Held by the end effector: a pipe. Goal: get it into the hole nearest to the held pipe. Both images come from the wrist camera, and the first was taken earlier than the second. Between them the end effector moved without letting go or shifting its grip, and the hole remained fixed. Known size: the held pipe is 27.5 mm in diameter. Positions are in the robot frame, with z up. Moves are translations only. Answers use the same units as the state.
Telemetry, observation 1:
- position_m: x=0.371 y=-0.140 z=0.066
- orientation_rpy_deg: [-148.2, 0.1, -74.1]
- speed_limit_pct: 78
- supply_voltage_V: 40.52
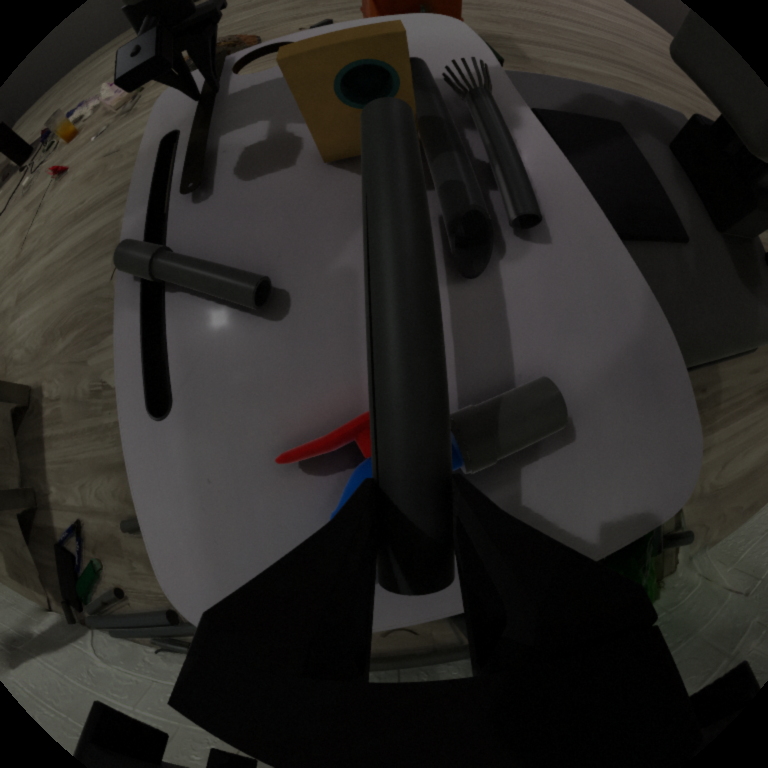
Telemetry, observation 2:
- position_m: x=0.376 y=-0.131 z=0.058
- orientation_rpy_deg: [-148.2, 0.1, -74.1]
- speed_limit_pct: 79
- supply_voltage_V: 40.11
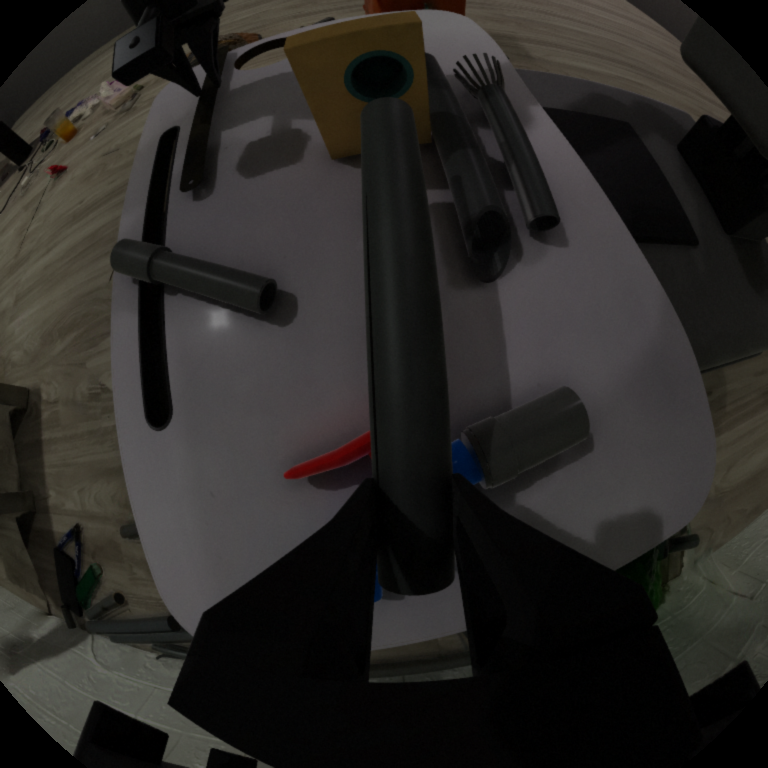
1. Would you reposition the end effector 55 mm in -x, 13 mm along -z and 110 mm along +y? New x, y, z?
x=0.321 y=-0.021 z=0.045
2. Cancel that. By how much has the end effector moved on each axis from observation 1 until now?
x=0.005 y=0.009 z=-0.008
